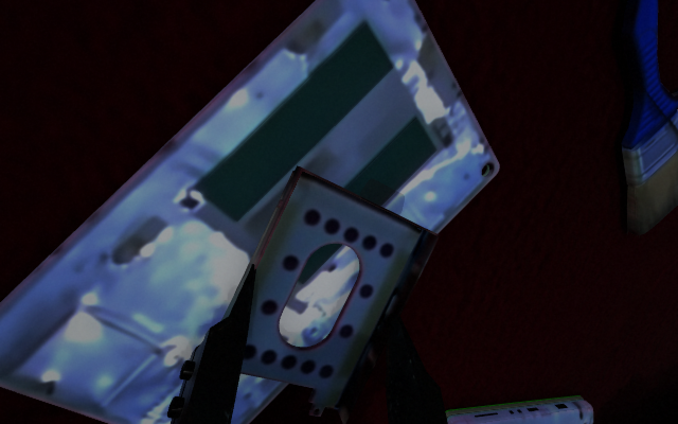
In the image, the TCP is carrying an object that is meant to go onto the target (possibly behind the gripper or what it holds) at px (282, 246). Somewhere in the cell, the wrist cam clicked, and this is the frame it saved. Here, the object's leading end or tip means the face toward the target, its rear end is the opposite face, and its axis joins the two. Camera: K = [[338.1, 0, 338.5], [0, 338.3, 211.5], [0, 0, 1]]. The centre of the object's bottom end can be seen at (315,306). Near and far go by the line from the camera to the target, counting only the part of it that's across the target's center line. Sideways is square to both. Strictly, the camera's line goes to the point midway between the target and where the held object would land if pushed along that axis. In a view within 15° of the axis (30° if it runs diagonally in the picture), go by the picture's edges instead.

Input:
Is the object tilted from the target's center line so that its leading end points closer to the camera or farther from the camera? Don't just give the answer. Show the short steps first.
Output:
If it were straight, the object would be seen about 40° from end-on
It's seen about 31° from end-on
Its rear end leans 40 - 31 = 9° closer to the camera, so its leading end points farther from the camera
Answer: farther
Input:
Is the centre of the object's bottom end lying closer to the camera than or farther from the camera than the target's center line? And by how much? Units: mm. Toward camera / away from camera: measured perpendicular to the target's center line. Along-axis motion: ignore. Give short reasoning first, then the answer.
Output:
Leading end at (315,306), target at (282,246)
Gap along the axis ≈ 10.8 mm
Pushed straight on, it lands at (309,293)
Its miss has a component of 53.9 px farther from the camera
Scale that way ≈ 1.81 px/mm
Offset = 53.9 / 1.81 = 29.8 mm
Answer: 29.8 mm farther
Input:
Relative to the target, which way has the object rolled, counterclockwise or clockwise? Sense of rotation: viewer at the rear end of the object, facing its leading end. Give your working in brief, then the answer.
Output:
Across its leading end, its midline runs from (266,408) to (367,200)
Matched to the target, that would run from (231,394) to (396,221)
So it's rolled about 20° counterclockwise
Answer: counterclockwise
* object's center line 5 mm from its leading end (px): (318,311)
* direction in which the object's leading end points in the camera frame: [-0.31, -0.21, 0.93]
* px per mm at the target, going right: 2.3
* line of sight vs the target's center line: 29°
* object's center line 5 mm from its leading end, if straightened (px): (319,312)
